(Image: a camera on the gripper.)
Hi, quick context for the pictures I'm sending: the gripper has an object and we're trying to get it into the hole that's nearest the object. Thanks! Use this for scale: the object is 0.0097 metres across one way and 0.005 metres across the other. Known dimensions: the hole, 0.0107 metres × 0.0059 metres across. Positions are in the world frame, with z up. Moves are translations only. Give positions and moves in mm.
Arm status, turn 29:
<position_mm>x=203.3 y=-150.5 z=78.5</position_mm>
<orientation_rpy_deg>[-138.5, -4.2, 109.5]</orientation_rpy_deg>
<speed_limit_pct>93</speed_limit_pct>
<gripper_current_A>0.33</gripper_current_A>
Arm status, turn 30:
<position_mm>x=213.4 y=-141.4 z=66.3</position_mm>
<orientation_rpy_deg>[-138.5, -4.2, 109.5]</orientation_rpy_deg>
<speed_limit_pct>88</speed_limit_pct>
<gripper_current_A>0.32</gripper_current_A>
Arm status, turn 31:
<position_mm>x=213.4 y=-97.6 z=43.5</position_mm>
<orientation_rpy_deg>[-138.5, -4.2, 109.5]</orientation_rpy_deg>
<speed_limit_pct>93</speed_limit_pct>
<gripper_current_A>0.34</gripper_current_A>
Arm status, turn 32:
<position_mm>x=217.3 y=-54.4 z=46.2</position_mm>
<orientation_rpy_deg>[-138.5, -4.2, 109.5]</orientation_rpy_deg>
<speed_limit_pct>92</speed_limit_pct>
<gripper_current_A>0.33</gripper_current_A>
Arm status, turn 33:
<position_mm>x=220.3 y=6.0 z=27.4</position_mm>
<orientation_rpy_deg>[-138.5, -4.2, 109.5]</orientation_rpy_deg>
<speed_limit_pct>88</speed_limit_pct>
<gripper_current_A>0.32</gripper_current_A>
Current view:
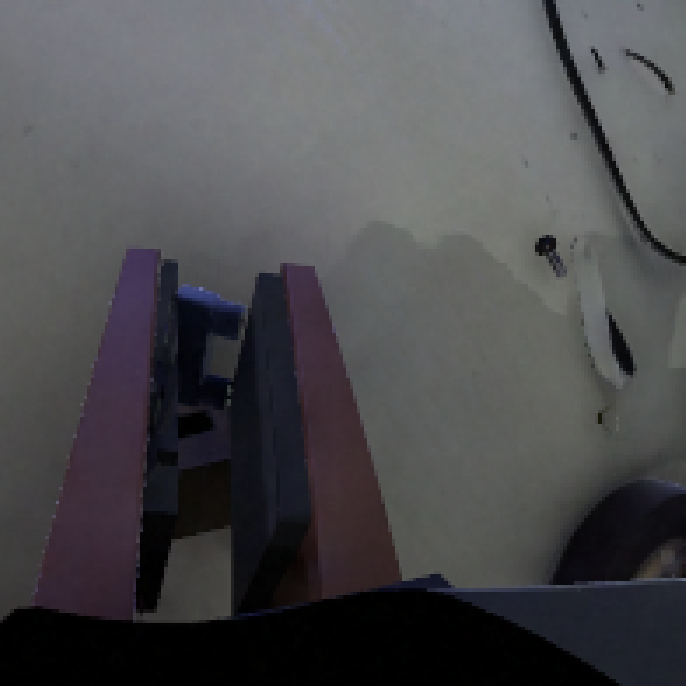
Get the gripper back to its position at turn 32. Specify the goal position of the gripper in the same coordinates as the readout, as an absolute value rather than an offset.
x=217.3 y=-54.4 z=46.2
